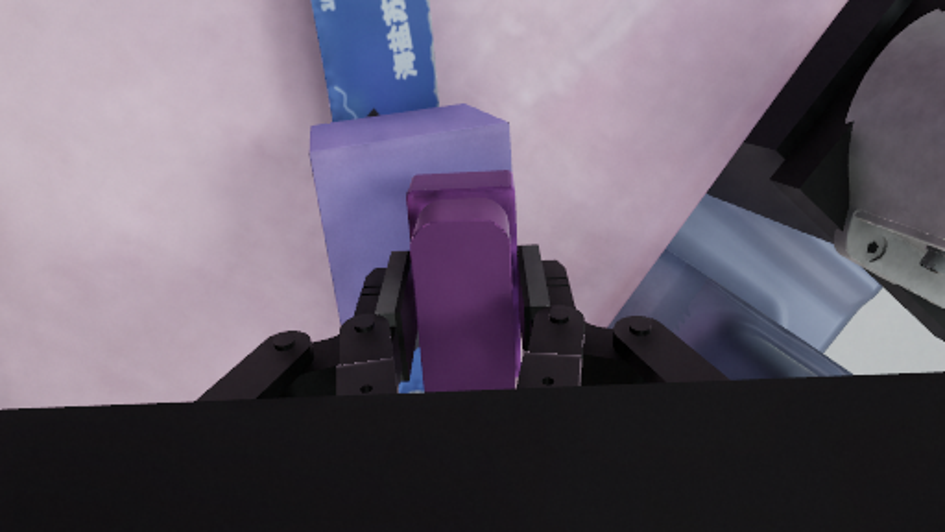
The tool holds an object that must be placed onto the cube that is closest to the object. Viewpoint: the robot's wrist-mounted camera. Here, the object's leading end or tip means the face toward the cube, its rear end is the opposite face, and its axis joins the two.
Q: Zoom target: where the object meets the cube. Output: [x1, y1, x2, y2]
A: [200, 0, 660, 460]
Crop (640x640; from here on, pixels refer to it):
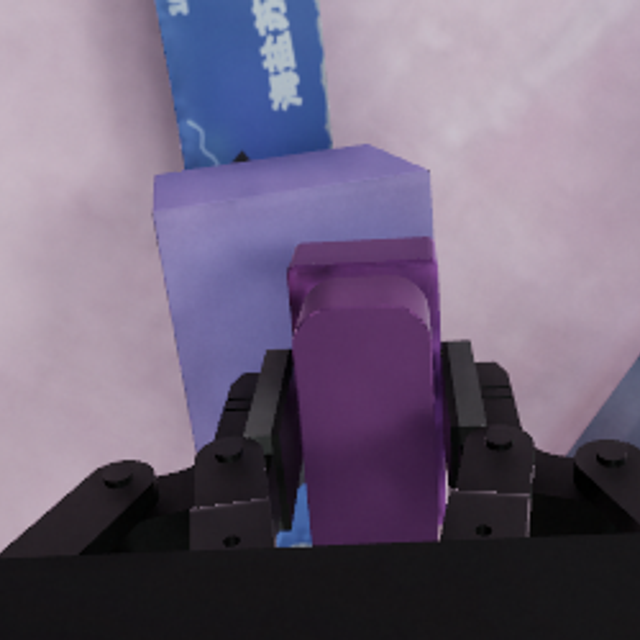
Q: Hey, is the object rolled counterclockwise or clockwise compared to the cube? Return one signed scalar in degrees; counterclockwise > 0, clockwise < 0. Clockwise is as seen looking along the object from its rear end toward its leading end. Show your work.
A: Across its leading end, its midline runs from [306, 374] to [439, 368]
Matched to the cube, that would run from [307, 376] to [439, 365]
So it's rolled about 2° clockwise
Answer: -2
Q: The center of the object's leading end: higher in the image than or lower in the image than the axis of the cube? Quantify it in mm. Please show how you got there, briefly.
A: Leading end at [372, 371], cube at [312, 323]
Gap along the axis ≈ 30.2 mm
Pushed straight on, it lands at [346, 334]
Its miss has a component of 13.1 px down in the image
Scale that way ≈ 3.7 px/mm
Offset = 13.1 / 3.7 = 3.5 mm
Answer: lower, 3.5 mm
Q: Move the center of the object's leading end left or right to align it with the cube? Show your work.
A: Leading end at [372, 371], cube at [312, 323]
Gap along the axis ≈ 30.2 mm
Pushed straight on, it lands at [346, 334]
Its miss has a component of 34.3 px right
Scale that way ≈ 3.78 px/mm
Offset = 34.3 / 3.78 = 9.1 mm
Answer: left
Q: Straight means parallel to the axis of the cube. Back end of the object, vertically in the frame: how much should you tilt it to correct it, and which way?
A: 4°, up
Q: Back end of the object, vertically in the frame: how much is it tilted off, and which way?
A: 4°, down
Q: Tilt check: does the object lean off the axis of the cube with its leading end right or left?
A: right
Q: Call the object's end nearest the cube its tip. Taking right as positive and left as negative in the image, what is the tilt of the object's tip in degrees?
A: 15°
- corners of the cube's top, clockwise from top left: [149, 207], [430, 169], [450, 422], [198, 471]
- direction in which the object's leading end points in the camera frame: [0.02, -0.39, 0.92]
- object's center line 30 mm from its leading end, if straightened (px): [406, 418]
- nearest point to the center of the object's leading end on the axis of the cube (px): [334, 359]
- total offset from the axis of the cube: 9.7 mm
